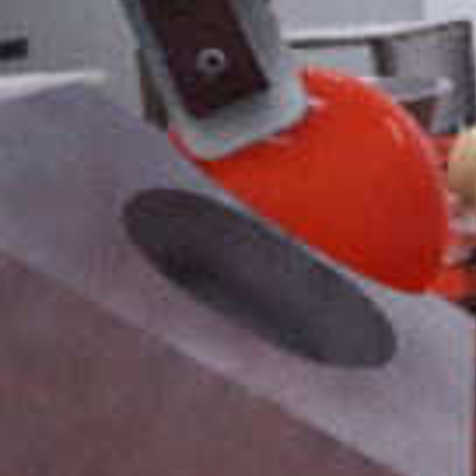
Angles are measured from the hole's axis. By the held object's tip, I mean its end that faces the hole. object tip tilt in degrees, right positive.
-2
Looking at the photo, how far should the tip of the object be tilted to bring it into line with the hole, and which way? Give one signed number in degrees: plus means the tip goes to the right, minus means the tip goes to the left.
2°
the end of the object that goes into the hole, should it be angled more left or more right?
right
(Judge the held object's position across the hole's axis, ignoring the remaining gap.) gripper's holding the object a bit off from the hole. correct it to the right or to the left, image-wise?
to the right
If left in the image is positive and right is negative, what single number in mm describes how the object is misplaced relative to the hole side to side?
+1.5 mm
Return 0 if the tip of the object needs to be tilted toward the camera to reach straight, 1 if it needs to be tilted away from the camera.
1
